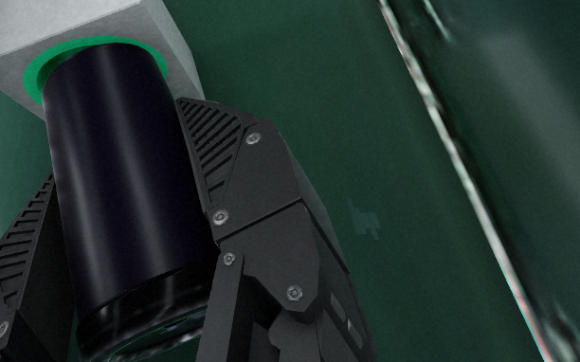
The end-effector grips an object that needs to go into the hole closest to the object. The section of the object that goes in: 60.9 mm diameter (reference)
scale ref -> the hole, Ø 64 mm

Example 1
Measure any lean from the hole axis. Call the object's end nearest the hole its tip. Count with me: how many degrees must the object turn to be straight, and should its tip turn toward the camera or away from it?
5 degrees, toward the camera.
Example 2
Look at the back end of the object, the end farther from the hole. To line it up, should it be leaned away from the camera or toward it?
Away
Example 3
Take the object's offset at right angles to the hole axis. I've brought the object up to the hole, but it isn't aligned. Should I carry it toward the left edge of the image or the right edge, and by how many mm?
The left edge, 2.4 mm
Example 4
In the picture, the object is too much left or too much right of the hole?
Too much right
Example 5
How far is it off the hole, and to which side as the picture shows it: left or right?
2.4 mm to the right
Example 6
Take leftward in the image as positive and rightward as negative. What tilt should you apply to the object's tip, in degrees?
-10°
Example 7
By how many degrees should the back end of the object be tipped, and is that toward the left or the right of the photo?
10°, toward the left.
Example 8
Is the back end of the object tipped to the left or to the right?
right
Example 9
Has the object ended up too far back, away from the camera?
No
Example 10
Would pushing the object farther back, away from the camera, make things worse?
No
